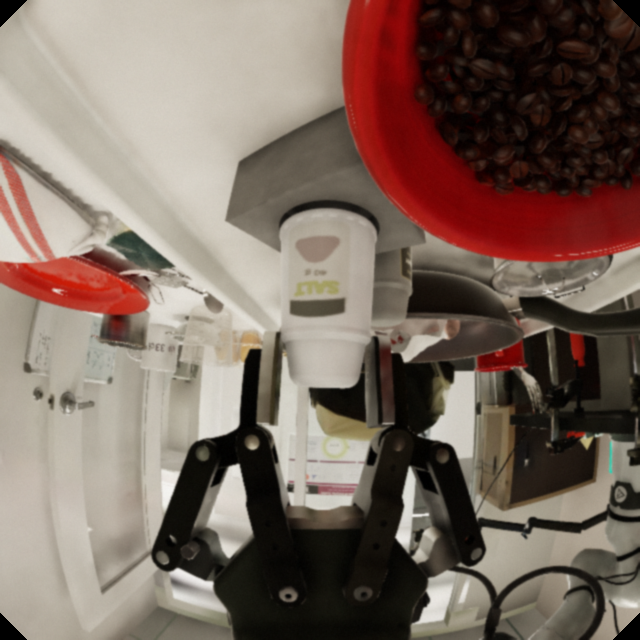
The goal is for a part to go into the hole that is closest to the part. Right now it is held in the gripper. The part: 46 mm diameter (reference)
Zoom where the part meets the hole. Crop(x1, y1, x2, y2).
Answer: crop(200, 80, 540, 420)
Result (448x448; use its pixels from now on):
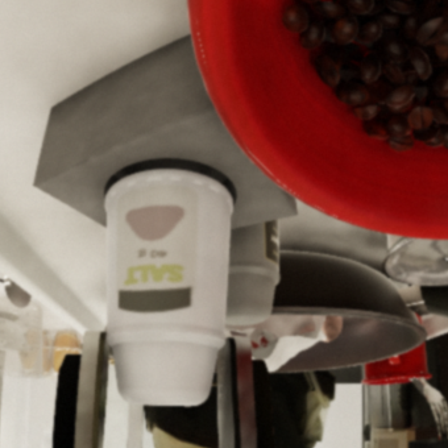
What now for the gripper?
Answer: It's lined up and straight, so guide it straight in.
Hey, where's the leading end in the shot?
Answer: (169, 203)
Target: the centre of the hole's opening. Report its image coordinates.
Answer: (170, 197)
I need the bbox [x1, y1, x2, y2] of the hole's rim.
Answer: [104, 158, 236, 227]
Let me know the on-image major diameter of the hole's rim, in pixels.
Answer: 132 px
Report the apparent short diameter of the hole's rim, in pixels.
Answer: 69 px
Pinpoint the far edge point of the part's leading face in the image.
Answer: (168, 230)
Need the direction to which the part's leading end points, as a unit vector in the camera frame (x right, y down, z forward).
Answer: [0.03, -0.97, 0.23]
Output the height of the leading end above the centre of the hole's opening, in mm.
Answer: 3 mm
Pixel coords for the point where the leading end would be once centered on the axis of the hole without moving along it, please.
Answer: (170, 204)
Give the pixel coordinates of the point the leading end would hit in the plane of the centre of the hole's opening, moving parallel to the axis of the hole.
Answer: (169, 197)
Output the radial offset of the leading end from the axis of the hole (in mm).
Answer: 0 mm
